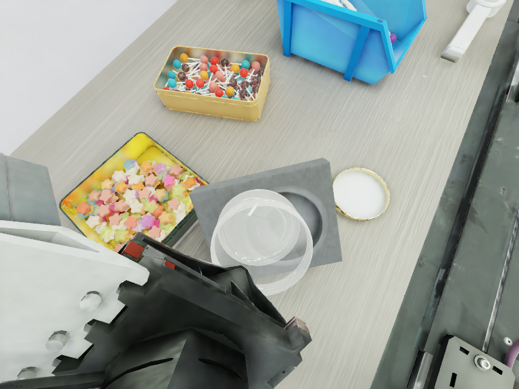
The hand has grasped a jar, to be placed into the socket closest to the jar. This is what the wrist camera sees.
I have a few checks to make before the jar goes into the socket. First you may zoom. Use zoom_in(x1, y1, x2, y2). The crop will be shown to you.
zoom_in(160, 100, 390, 330)
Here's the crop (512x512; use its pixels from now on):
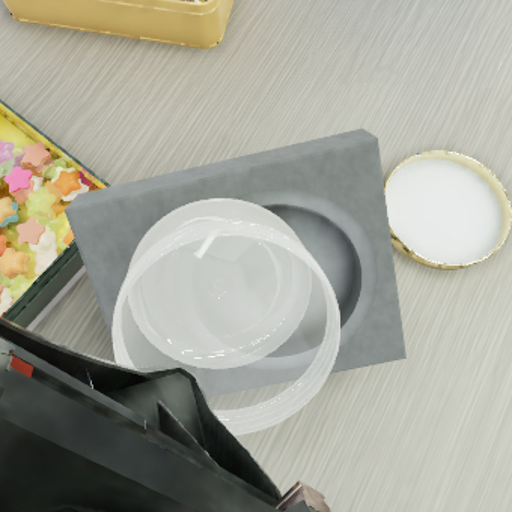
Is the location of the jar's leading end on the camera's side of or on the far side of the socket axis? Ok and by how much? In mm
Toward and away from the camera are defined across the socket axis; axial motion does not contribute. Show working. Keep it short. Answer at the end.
Leading end at (219, 281), socket at (275, 285)
Gap along the axis ≈ 9.7 mm
Pushed straight in, it lands at (219, 271)
Its miss has a component of 20.1 px towards the camera
Scale that way ≈ 1.86 px/mm
Offset = 20.1 / 1.86 = 10.8 mm
Answer: 10.8 mm to the camera's side
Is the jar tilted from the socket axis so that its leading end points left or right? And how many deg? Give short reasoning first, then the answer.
Leading end at (219, 281)
50 mm back along its center line: (227, 338)
If it were straight, that would be at (219, 346)
The difference has a component of 9.5 px right
At about 2.77 px/mm, that's 9.5 / 2.77 = 3.4 mm
Its rear end leans asin(3.4 / 50) = 4° that way, so its leading end points left
Answer: 4° left
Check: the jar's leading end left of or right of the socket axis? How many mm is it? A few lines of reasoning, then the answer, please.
Leading end at (219, 281), socket at (275, 285)
Gap along the axis ≈ 9.7 mm
Pushed straight in, it lands at (219, 271)
Its miss has a component of 54.7 px left
Scale that way ≈ 2.09 px/mm
Offset = 54.7 / 2.09 = 26.2 mm
Answer: 26.2 mm left
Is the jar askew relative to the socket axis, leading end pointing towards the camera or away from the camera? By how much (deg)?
4° away
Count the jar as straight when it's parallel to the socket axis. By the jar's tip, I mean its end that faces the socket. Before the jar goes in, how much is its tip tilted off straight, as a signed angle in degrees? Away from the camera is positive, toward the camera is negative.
+4°
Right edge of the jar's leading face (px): (301, 269)
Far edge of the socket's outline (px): (282, 356)
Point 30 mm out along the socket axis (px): (283, 319)
